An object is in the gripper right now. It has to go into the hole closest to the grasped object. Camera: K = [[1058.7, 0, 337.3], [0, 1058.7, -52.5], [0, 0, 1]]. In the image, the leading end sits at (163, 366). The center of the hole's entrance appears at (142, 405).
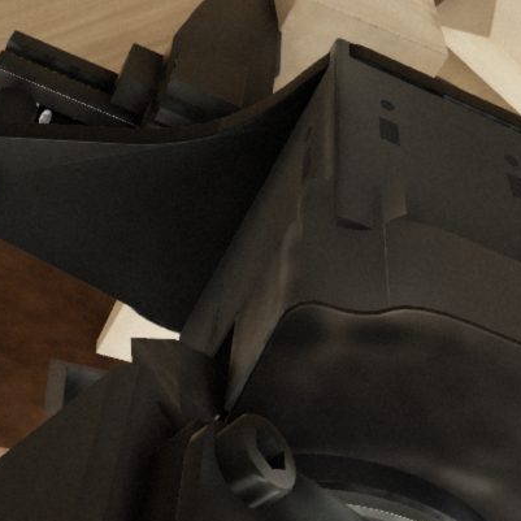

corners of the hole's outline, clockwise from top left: (66, 366), (216, 398), (218, 444), (61, 413)
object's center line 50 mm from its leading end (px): (269, 177)
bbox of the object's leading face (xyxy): [94, 340, 228, 392]
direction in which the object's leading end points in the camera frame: [-0.45, 0.83, 0.33]
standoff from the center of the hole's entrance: 15.1 mm
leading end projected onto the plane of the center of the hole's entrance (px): (135, 414)
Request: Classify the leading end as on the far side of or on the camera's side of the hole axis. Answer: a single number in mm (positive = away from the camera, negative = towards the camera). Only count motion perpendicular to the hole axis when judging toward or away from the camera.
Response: -2.9
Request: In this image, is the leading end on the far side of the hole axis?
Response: no
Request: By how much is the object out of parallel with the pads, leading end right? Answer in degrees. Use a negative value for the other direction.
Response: -0.1
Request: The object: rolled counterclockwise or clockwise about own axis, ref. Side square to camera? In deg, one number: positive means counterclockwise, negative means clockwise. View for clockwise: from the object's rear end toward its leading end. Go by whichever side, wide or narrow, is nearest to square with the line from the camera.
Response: +20.0
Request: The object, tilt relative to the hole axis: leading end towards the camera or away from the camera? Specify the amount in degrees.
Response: towards, 3.3 degrees
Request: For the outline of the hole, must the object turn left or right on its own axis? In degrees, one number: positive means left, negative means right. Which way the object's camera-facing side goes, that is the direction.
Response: -3.1
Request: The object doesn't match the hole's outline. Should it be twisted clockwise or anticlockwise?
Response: anticlockwise
